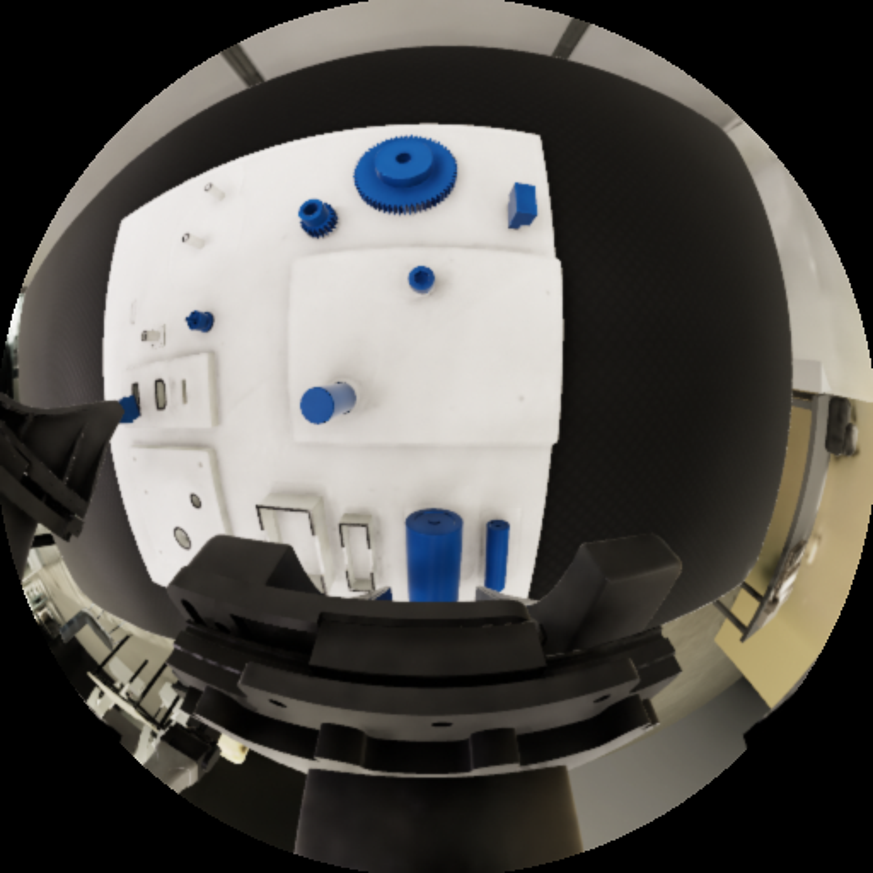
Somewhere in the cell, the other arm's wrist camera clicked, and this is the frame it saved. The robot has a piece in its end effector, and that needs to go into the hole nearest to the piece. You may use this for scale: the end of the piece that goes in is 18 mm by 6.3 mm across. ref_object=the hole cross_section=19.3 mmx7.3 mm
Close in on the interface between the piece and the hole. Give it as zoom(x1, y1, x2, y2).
zoom(40, 320, 220, 500)
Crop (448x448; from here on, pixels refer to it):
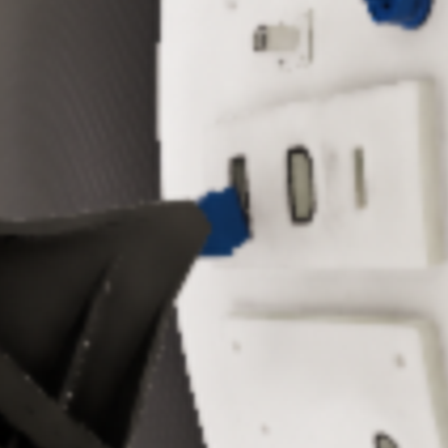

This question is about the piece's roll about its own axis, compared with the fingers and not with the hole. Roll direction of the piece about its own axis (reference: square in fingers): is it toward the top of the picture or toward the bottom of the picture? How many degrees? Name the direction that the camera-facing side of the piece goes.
Unclear from this view: somewhere between 38 degrees up and 4 degrees up. I'd look again from closer, or from another side.

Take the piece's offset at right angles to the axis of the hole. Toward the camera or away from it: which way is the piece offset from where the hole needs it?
Toward

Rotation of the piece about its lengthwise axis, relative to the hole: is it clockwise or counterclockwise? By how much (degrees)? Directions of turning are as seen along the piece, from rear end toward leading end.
Unclear from this view: somewhere between 16 degrees clockwise and 18 degrees counterclockwise. A closer look or another angle would help.

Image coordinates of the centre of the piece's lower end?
[240, 213]

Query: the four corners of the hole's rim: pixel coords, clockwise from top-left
[231, 164], [242, 162], [247, 223], [236, 223]

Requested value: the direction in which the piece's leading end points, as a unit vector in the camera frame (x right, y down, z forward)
[0.00, -0.39, 0.92]

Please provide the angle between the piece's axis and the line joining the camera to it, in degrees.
58

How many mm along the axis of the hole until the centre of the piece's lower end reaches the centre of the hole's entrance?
7.5 mm

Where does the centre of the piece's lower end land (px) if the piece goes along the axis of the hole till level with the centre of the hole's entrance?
[257, 209]
